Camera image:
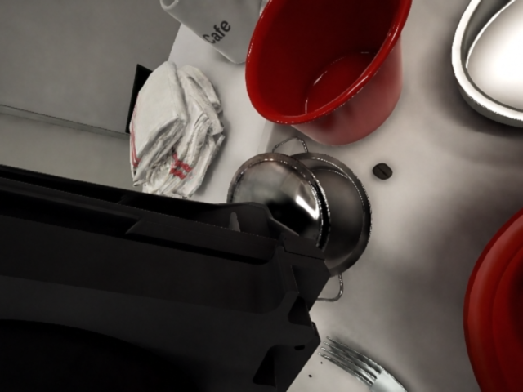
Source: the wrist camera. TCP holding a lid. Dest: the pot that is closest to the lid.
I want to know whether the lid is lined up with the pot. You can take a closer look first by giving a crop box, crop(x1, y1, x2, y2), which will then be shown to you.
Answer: crop(220, 90, 450, 320)
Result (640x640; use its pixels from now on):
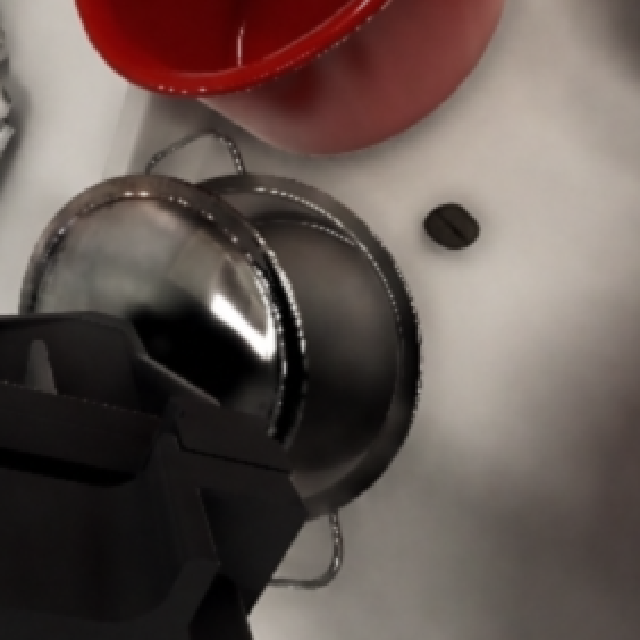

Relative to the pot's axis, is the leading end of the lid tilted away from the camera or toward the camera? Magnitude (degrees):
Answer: 0°

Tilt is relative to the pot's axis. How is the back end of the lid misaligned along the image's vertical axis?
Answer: Tilted down

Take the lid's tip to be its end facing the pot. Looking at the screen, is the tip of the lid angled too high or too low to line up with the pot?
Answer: Too high

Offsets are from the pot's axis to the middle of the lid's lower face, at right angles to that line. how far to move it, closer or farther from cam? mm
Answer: closer, 19.1 mm

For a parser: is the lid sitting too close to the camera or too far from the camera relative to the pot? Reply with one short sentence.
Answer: It is too far from the camera.

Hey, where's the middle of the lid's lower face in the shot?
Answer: (136, 346)

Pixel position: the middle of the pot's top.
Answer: (222, 347)

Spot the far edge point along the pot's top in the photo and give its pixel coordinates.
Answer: (93, 362)

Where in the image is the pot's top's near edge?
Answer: (421, 323)

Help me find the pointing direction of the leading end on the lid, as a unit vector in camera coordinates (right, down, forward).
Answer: [0.60, -0.10, 0.79]

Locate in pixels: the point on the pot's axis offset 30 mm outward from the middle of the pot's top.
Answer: (165, 355)

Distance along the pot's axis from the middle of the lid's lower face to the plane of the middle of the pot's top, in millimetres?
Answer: 15.3 mm

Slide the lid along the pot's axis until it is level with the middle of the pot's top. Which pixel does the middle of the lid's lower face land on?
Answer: (166, 343)
